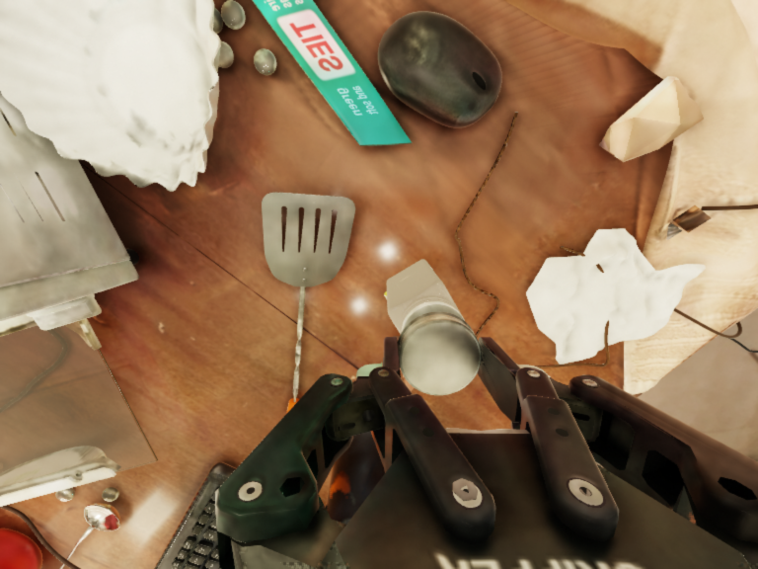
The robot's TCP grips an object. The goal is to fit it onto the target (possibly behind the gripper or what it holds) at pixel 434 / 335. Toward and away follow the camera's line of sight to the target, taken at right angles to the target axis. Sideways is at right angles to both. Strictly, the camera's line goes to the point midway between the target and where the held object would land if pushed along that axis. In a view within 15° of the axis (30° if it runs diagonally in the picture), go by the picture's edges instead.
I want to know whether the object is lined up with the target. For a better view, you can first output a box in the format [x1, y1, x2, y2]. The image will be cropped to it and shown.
[340, 260, 490, 410]
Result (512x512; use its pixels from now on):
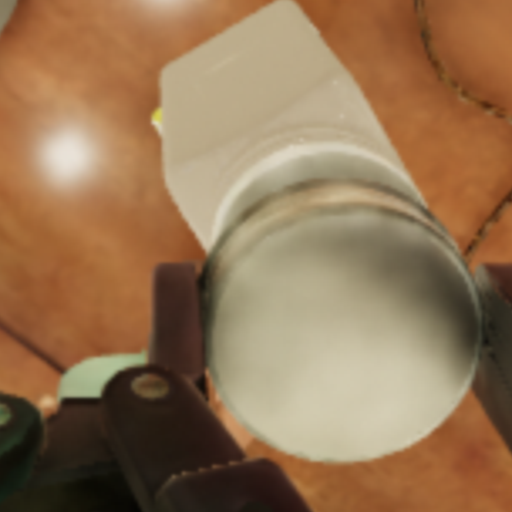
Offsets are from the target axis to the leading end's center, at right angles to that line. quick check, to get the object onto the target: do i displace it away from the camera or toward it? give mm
toward the camera, 2.2 mm
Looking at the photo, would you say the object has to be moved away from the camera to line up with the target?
No
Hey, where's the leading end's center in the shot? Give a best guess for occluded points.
[331, 307]
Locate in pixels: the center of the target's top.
[324, 257]
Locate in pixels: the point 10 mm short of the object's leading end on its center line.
[343, 336]
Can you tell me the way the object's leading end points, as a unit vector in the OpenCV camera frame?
[0.01, -0.22, 0.98]
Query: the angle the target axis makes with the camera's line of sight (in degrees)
27
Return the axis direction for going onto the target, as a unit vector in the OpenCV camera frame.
[0.00, -0.26, 0.97]
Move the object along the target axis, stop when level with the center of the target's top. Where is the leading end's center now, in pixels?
[317, 272]
